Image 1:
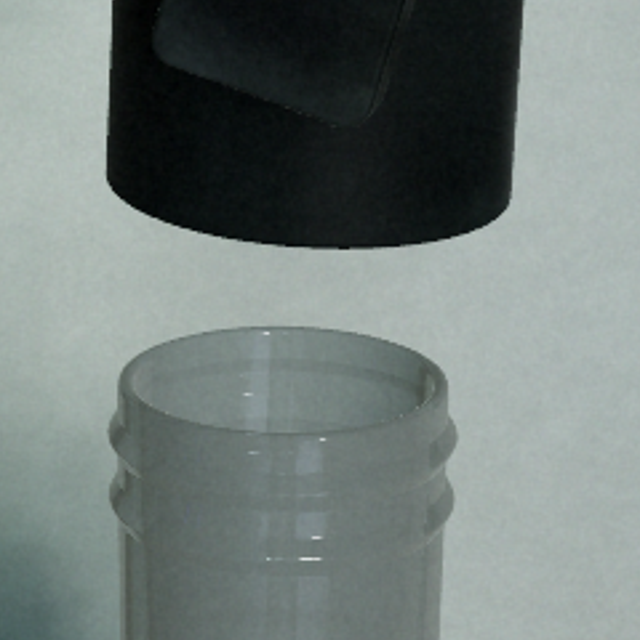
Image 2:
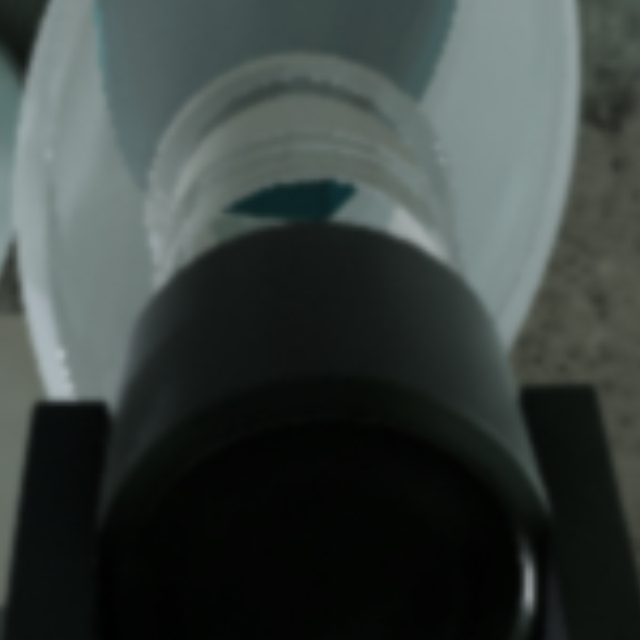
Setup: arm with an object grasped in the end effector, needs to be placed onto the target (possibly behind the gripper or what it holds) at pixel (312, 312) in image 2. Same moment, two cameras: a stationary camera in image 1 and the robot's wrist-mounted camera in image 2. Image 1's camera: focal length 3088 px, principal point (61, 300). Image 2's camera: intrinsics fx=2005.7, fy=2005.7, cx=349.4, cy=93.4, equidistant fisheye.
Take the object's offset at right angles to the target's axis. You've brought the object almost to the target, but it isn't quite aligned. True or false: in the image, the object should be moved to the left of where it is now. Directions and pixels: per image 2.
False
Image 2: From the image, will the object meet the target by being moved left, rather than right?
No
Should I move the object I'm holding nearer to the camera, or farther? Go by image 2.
I should move it nearer.
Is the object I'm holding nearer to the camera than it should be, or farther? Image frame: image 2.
It's farther than it should be.
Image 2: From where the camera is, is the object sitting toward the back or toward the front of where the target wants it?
back
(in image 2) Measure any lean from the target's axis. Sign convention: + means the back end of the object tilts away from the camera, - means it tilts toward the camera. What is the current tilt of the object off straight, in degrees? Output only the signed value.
+3
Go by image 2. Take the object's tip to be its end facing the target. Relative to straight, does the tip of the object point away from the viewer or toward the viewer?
toward
